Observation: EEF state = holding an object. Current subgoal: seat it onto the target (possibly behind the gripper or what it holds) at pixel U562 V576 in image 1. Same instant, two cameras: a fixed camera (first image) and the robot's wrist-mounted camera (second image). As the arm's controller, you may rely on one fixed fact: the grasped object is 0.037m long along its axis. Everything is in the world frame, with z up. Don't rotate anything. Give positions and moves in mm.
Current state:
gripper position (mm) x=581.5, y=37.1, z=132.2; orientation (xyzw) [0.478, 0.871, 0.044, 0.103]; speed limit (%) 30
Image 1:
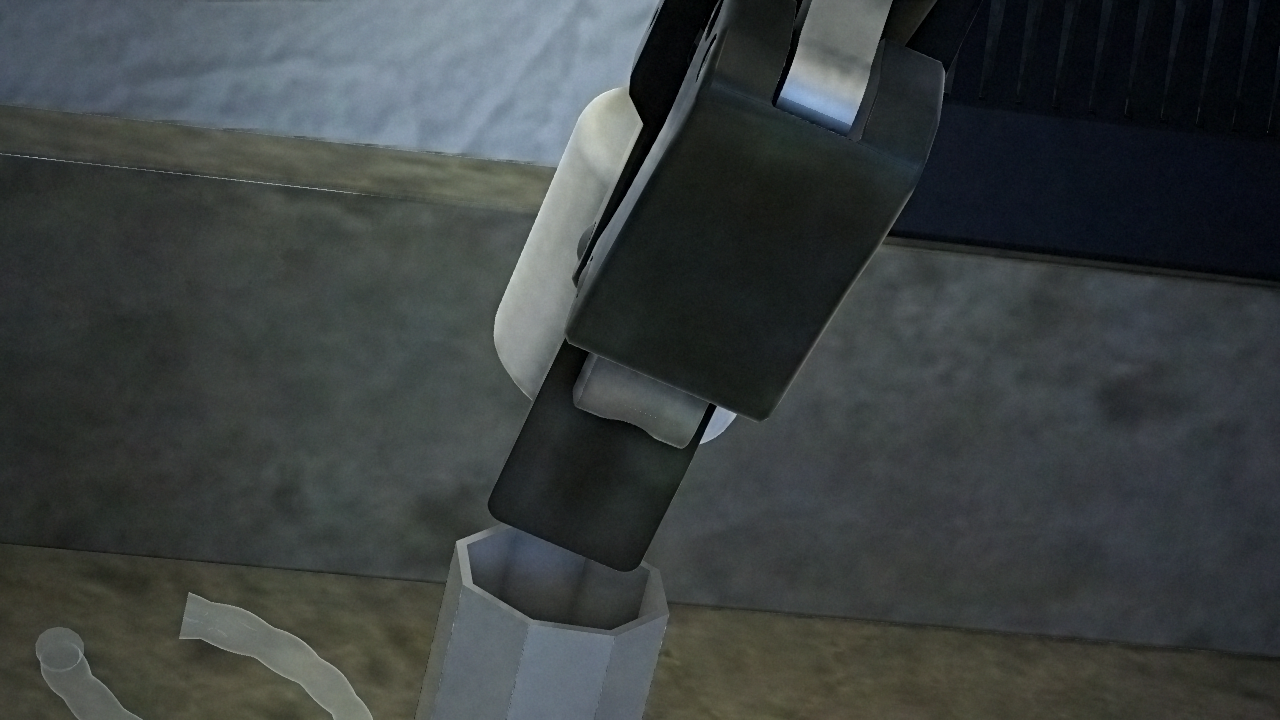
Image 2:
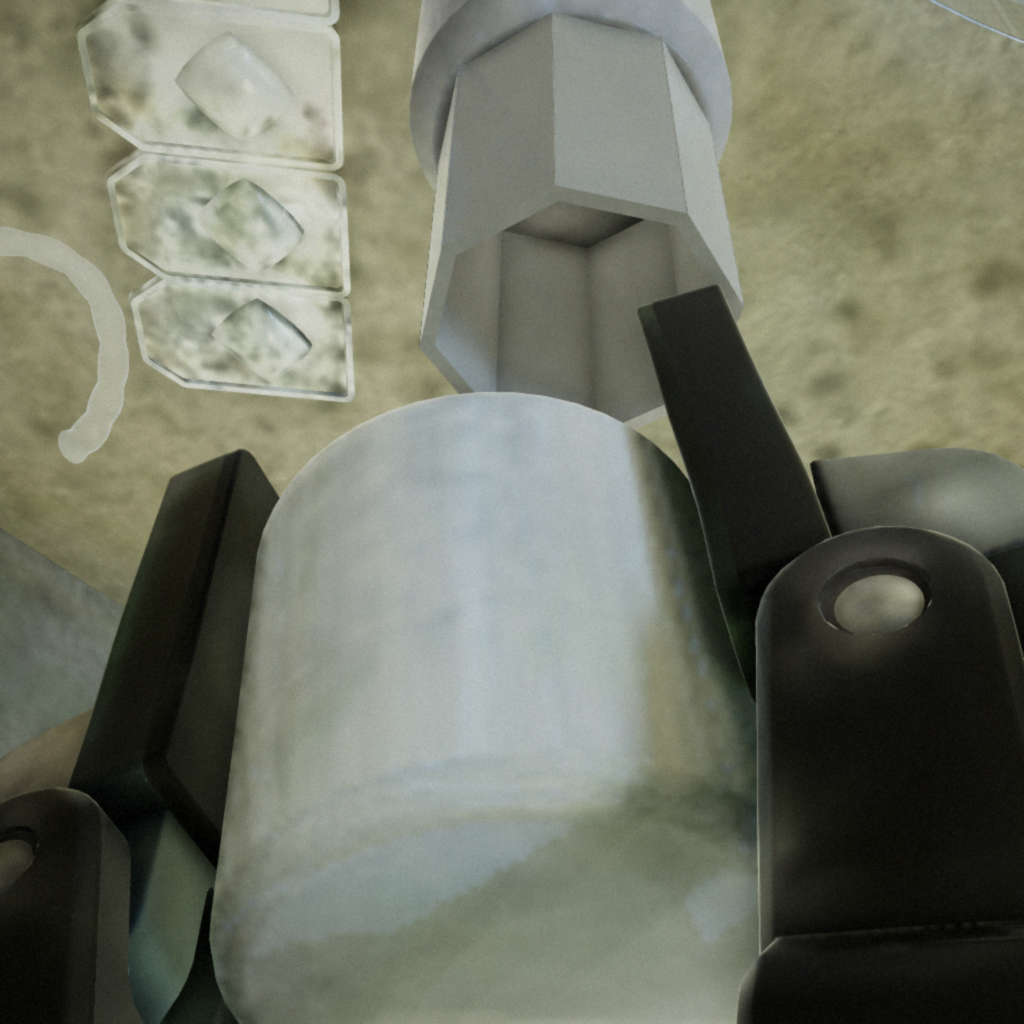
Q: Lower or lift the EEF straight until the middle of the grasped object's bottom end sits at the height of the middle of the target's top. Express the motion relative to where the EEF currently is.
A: x=0.0, y=0.0, z=-26.8
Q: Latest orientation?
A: [0.478, 0.871, 0.044, 0.103]
